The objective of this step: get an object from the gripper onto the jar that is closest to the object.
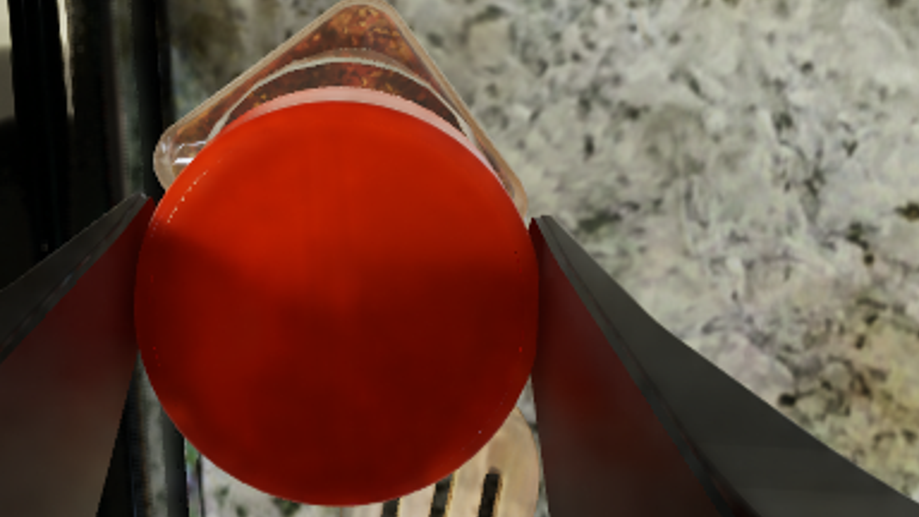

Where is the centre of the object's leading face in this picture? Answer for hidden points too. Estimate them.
(339, 268)

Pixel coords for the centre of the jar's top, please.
(342, 221)

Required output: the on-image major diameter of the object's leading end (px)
364

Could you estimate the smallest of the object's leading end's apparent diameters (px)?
358

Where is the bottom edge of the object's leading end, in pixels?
(339, 447)

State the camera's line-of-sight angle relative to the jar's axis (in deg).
12

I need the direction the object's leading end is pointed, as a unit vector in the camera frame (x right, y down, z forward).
[0.03, -0.05, 1.00]

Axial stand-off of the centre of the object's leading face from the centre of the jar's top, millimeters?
Hard to tell when looking along the axis: probably 0 to 7 mm. A side view would settle it.

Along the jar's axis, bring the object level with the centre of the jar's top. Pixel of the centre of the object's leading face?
(339, 262)

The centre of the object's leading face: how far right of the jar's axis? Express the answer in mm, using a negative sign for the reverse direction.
0

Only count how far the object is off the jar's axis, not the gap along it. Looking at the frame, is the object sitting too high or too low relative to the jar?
Too low
